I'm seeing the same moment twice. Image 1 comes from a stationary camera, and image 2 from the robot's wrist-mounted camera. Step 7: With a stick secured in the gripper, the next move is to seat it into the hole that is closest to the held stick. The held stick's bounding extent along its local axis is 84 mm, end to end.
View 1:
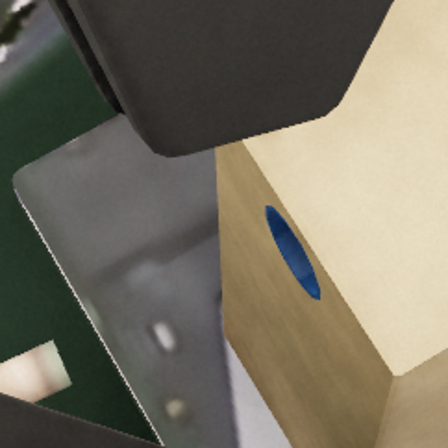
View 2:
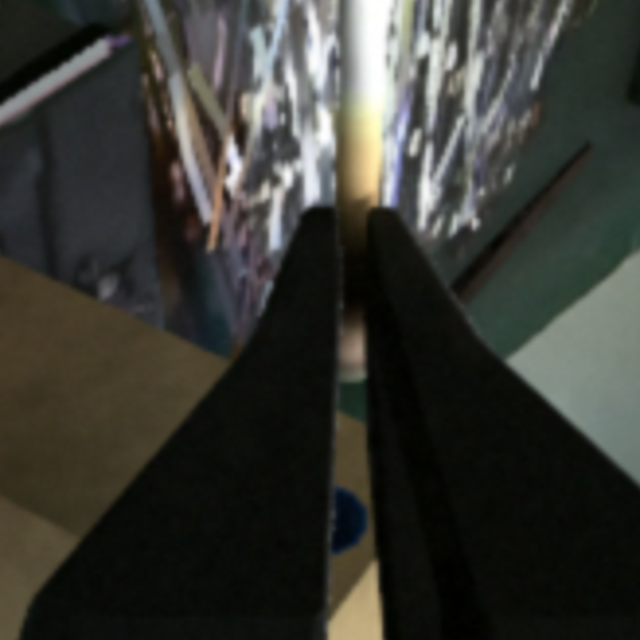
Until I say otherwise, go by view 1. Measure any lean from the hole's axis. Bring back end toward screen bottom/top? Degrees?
Toward screen bottom, 4°

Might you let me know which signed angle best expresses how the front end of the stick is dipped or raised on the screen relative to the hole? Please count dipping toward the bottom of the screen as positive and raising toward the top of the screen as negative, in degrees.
+4°

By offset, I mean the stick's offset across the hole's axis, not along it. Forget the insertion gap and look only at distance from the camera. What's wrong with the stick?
Too close to the camera.

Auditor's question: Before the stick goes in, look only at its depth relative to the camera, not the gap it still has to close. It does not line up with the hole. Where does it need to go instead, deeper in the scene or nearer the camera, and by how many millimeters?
Deeper in the scene, 2 mm

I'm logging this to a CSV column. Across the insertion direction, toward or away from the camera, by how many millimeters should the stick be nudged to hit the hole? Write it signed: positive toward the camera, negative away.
-2

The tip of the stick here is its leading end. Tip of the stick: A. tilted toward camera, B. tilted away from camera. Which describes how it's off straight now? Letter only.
A

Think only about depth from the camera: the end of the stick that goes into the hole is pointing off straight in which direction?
Toward the camera

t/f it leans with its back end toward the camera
false

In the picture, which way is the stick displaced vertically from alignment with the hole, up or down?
Up

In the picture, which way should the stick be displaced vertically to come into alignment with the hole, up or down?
Down

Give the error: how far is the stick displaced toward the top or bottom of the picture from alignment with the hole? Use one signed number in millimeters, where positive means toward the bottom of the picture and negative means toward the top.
-2 mm
